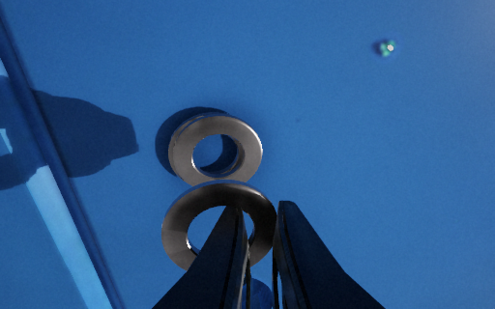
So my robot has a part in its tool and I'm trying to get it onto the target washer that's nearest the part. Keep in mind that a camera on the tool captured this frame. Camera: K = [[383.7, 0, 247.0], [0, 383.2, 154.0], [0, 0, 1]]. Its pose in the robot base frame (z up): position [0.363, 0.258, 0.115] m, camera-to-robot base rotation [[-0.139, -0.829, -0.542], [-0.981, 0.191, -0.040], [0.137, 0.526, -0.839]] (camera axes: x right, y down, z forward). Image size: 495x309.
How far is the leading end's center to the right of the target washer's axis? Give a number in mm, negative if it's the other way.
-2.0
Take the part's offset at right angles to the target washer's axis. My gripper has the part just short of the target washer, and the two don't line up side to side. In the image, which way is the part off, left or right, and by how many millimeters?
Left, 2.0 mm
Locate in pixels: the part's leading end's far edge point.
(226, 270)
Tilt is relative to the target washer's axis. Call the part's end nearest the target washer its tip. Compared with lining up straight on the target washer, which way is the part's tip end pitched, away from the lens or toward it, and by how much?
Away from the lens, 4°
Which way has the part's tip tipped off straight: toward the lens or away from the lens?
Away from the lens, by 4°.
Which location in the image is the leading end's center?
(220, 227)
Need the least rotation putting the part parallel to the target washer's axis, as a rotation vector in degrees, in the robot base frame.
[-2, -4, 0]
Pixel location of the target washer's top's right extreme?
(263, 151)
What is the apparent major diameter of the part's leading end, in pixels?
116 px
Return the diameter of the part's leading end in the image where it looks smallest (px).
91 px
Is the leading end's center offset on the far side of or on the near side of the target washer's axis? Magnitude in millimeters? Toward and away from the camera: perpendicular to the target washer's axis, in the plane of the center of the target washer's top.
far side, 0.2 mm
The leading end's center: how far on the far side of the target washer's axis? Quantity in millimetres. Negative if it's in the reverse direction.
0.2
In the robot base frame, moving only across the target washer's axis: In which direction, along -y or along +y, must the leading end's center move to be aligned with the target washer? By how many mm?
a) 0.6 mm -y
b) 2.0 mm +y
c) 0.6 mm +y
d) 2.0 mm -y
d
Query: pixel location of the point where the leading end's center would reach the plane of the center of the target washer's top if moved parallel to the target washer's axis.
(212, 158)
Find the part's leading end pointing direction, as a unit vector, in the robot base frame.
[-0.07, 0.04, -1.00]
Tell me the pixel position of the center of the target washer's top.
(218, 157)
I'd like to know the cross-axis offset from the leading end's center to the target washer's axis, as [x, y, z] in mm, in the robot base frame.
[0.0, -2.0, 0.0]
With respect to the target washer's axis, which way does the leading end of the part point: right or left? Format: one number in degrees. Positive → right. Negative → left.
-2
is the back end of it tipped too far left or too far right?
right
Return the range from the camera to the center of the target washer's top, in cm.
12.9 cm
